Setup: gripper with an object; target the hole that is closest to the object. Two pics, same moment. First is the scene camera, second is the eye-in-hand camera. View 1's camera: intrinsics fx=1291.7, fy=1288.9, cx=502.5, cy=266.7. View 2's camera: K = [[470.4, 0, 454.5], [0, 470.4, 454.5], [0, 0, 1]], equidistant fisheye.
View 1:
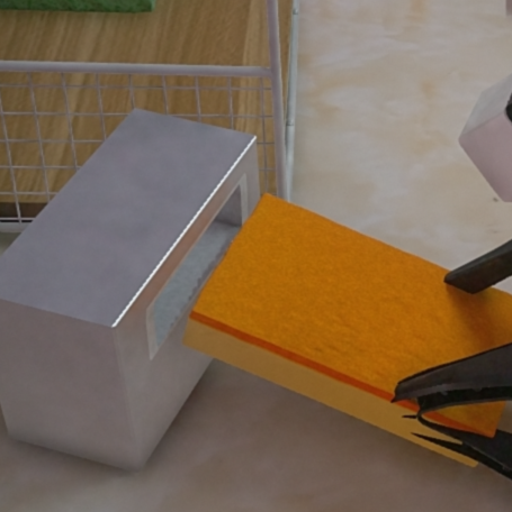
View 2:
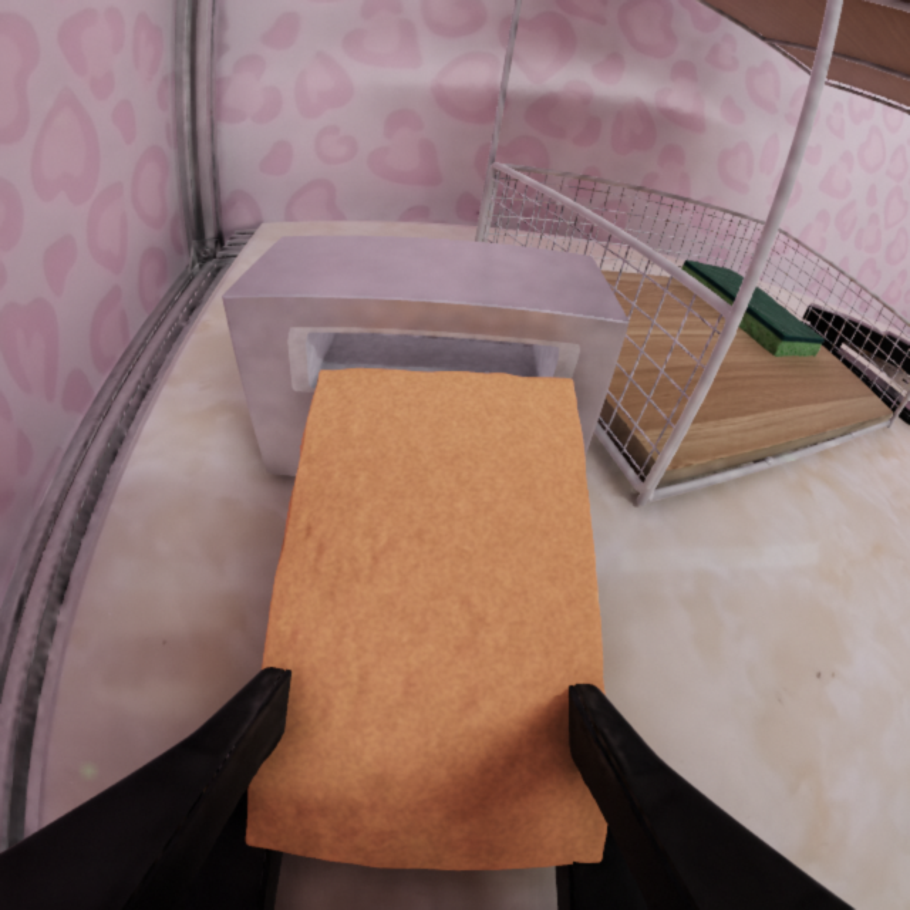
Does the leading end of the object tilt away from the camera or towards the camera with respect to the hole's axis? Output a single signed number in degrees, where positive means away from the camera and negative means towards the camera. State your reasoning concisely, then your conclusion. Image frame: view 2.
Leading end at (441, 390)
50 mm back along its center line: (431, 571)
If it were straight, that would be at (426, 544)
The difference has a component of 32.5 px away from the camera
At about 2.59 px/mm, that's 32.5 / 2.59 = 12.5 mm
Its rear end leans asin(12.5 / 50) = 14° that way, so its leading end points towards the camera
Answer: -14
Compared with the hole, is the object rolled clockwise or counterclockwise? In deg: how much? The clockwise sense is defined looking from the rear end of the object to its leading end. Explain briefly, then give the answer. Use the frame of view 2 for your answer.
Across its leading end, its midline runs from (319, 386) to (564, 397)
Matched to the hole, that would run from (319, 384) to (564, 398)
So it's rolled about 1° counterclockwise
Answer: counterclockwise, 1°
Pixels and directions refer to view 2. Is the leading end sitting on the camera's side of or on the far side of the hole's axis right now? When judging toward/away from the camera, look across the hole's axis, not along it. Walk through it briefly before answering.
View 2: leading end at (441, 390), hole at (427, 366)
View 1: leading end at (223, 264), hole at (200, 262)
Let g be the gap along the axis, d the offset away from view 2's camera, and s the offset to the right in view 2
s ≈ 4.6 mm
In view 2 it looks 5.8 mm out along the axis: 0.56 g + 0.83 d - 0.03 s = 5.8
In view 1 it looks 8.1 mm out along the axis: 0.93 g + 0.25 d + 0.28 s = 8.1
Solving: g = 6.6 mm, d = 2.7 mm
Answer: far side
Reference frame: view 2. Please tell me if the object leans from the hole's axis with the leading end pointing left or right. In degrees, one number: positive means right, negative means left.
-2
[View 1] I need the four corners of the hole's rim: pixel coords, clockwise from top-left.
(239, 183), (243, 225), (157, 347), (151, 304)
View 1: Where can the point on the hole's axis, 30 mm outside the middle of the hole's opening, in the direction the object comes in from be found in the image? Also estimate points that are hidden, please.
(278, 281)
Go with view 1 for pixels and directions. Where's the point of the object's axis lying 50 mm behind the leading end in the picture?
(350, 318)
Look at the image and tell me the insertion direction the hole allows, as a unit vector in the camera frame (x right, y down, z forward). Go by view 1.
[-0.96, -0.23, 0.16]
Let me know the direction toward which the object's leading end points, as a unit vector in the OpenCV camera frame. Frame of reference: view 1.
[-0.92, -0.39, -0.03]
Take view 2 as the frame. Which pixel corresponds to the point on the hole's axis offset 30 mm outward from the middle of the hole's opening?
(417, 439)
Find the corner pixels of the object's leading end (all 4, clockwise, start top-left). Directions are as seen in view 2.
(313, 364), (572, 376), (558, 416), (325, 405)
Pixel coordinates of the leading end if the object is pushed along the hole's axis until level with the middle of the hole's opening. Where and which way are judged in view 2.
(443, 376)
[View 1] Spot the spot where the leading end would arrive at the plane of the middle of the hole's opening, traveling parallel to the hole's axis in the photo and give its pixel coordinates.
(206, 260)
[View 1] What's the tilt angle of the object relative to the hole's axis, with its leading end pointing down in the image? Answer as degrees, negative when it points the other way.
-9
